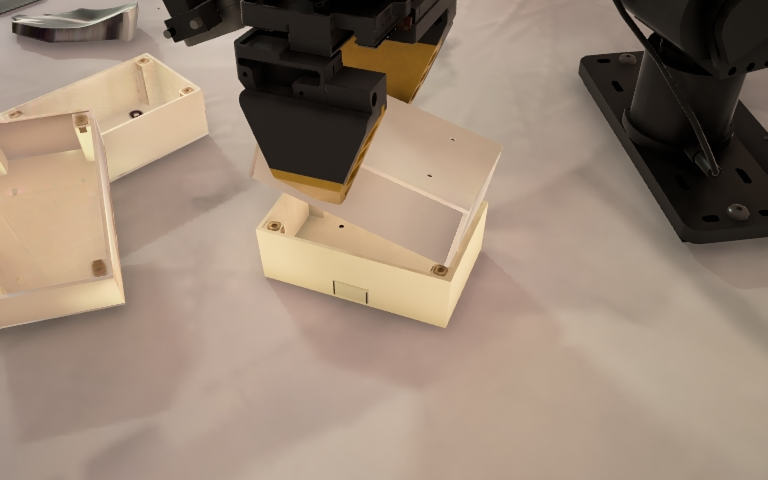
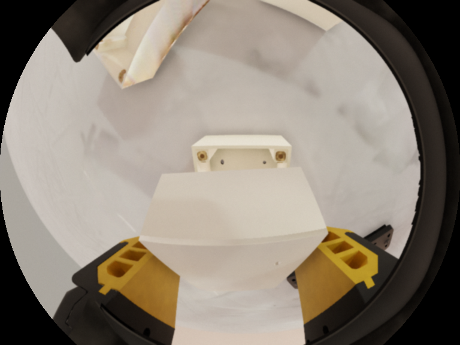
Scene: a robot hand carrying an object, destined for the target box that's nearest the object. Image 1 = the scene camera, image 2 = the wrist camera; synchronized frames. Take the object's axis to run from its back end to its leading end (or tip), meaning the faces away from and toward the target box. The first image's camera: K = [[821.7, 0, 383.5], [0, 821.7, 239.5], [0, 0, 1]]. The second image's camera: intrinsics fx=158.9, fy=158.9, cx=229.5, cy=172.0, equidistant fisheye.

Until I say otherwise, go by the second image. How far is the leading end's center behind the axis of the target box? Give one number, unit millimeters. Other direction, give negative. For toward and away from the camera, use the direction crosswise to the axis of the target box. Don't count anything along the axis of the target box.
0.3
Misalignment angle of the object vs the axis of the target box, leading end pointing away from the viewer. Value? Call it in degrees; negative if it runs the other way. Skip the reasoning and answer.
-13
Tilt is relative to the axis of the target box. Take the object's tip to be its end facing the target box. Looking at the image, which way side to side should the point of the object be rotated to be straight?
Right
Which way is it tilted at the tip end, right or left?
left
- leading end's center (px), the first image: [371, 187]
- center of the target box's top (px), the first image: [374, 215]
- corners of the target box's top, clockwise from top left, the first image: [309, 158], [488, 201], [451, 282], [255, 229]
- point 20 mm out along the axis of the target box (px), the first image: [373, 186]
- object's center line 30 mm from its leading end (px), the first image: [385, 141]
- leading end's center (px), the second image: [234, 231]
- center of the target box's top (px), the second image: [241, 211]
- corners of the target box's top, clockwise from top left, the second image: [190, 146], [292, 145], [274, 251], [209, 248]
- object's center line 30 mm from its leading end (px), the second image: [236, 271]
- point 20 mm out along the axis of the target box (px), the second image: [239, 229]
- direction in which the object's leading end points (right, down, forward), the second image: [-0.01, -0.64, 0.77]
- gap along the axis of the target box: 21.9 mm
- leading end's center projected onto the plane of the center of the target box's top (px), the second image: [237, 211]
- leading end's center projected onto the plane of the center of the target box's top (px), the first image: [371, 219]
